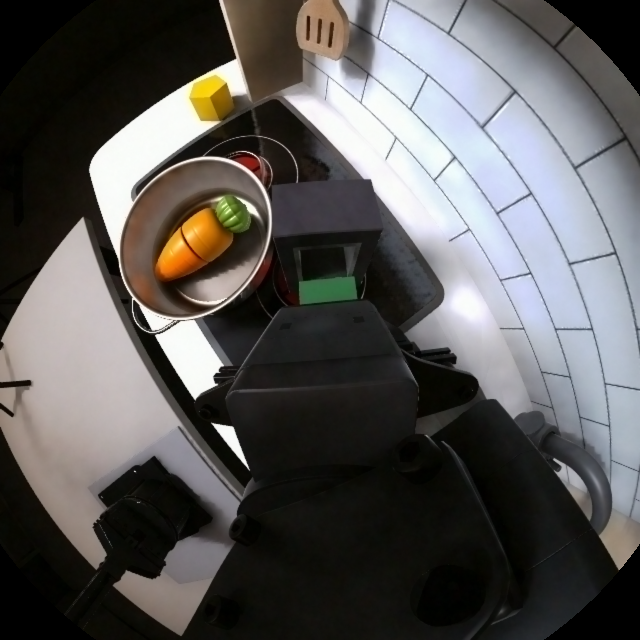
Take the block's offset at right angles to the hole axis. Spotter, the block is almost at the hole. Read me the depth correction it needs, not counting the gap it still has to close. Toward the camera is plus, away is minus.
+4.5 mm
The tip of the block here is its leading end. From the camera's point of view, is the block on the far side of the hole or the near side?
The far side
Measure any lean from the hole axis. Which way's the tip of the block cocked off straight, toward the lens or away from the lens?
Away
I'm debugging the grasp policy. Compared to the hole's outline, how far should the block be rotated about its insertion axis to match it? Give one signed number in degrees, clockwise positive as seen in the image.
5°
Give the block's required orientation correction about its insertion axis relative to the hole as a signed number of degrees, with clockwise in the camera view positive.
5°
